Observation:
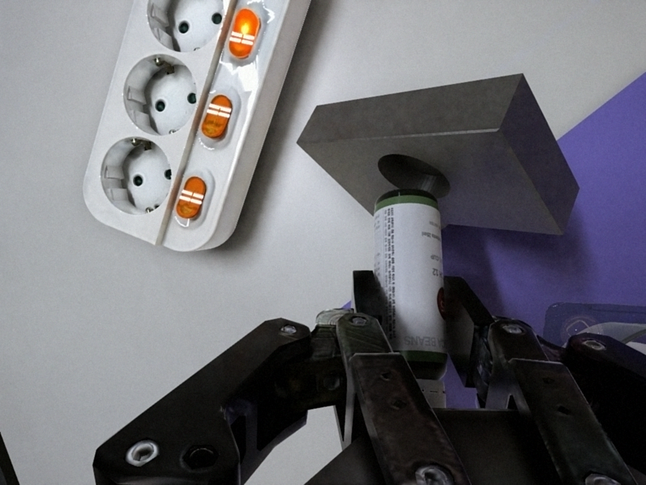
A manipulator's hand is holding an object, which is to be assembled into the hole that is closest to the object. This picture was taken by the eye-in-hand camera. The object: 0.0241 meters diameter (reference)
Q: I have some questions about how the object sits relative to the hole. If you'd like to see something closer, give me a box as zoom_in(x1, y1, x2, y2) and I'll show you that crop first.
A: zoom_in(150, 130, 490, 470)
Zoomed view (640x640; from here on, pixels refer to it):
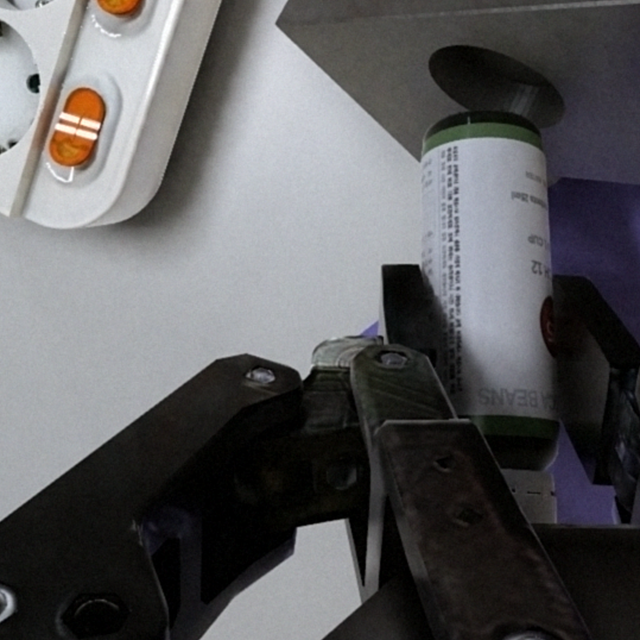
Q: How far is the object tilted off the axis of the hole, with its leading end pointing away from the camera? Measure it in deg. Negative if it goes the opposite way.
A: 4
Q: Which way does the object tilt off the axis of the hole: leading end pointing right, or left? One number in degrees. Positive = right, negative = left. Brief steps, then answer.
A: Leading end at (481, 130)
50 mm back along its center line: (488, 384)
If it were straight, that would be at (375, 359)
The difference has a component of 112.0 px right
At about 5.57 px/mm, that's 112.0 / 5.57 = 20.1 mm
Its back end leans asin(20.1 / 50) = 24° that way, so its leading end points left
Answer: -24
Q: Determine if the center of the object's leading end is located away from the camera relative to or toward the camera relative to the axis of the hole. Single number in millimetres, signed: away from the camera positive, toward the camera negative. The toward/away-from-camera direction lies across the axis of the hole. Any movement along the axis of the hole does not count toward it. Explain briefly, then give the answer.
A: Leading end at (481, 130), hole at (495, 89)
Gap along the axis ≈ 6.7 mm
Pushed straight in, it lands at (494, 102)
Its miss has a component of 12.6 px away from the camera
Scale that way ≈ 2.25 px/mm
Offset = 12.6 / 2.25 = 5.6 mm
Answer: 5.6
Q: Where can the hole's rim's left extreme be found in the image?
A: (428, 60)
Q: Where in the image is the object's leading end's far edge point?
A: (472, 153)
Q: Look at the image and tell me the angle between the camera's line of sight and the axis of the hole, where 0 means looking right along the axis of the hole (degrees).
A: 64°
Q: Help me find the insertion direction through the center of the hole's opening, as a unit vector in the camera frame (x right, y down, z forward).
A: [0.43, -0.86, 0.25]
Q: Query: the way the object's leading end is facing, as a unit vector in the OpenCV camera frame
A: [0.03, -0.94, 0.34]
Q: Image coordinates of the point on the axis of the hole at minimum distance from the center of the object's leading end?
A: (481, 118)
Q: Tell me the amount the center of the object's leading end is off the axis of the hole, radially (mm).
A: 5.7 mm
